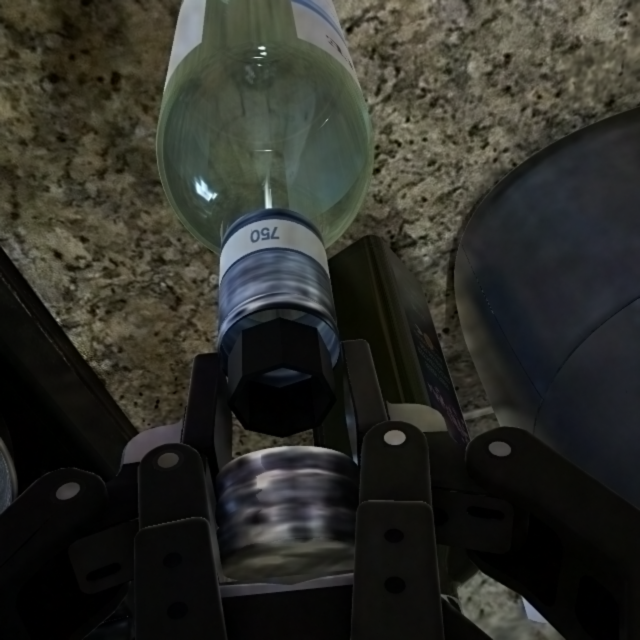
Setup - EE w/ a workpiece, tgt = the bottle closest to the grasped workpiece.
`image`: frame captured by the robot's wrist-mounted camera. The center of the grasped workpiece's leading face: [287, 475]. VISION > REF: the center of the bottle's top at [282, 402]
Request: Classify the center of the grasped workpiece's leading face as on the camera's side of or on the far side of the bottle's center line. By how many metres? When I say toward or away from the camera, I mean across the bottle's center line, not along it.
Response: 0.003 m to the far side
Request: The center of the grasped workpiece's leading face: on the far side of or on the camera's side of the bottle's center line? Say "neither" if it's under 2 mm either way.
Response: Far side
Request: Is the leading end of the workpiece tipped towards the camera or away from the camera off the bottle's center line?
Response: Towards
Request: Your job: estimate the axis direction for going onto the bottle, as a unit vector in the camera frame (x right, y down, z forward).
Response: [-0.09, -0.65, 0.76]
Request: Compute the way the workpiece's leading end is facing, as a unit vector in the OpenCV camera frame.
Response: [-0.08, -0.82, 0.56]
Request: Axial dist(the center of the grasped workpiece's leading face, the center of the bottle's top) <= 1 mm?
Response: No
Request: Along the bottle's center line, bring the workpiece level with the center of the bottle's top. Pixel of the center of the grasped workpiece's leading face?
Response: [283, 409]
